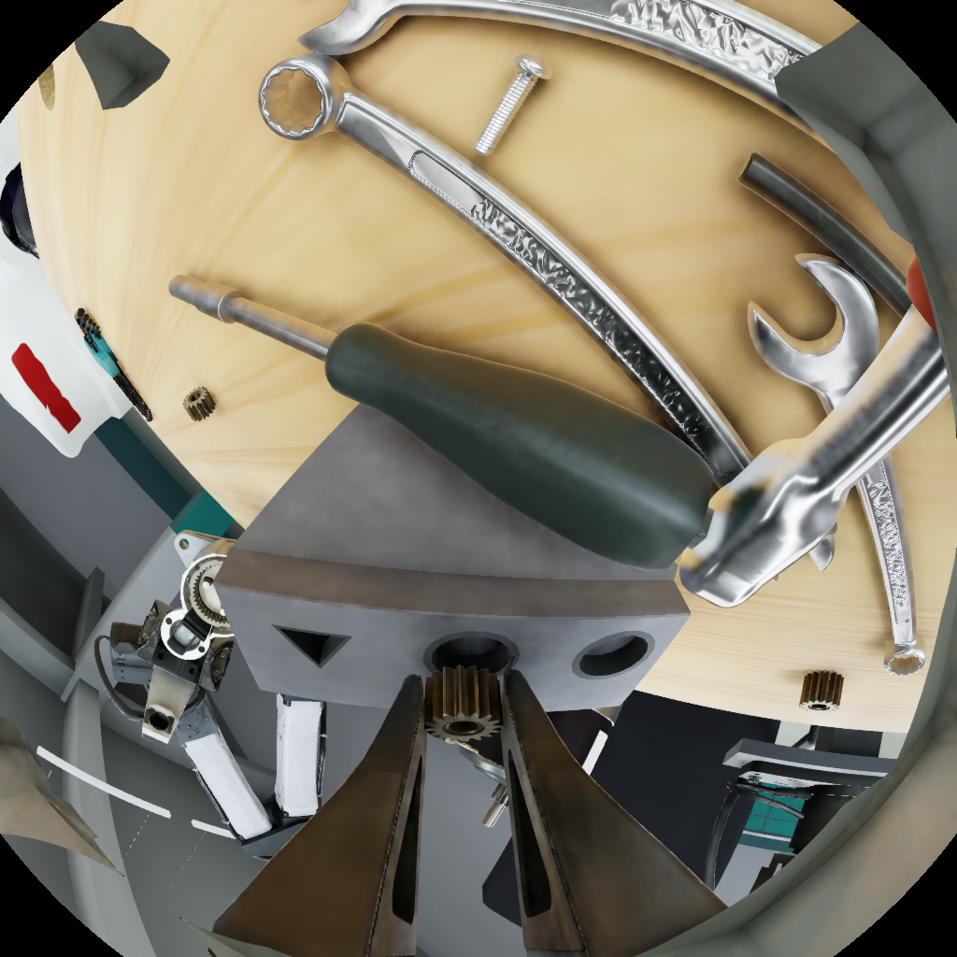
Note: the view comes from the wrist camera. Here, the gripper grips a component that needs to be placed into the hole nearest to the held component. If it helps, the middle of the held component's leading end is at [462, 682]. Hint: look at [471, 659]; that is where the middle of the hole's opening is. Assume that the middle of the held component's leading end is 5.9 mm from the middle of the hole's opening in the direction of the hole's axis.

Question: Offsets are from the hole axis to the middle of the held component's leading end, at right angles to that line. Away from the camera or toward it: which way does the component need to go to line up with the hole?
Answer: toward
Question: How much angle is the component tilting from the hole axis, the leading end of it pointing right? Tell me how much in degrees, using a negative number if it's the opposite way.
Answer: 1
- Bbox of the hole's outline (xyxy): [431, 636, 511, 678]
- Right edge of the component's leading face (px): [499, 680]
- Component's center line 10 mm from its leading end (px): [463, 717]
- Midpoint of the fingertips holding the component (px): [463, 686]
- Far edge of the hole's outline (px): [472, 678]
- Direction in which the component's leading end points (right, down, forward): [-0.05, -0.54, 0.84]
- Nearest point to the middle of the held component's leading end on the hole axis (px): [472, 678]
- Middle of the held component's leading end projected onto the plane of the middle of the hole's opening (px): [461, 663]
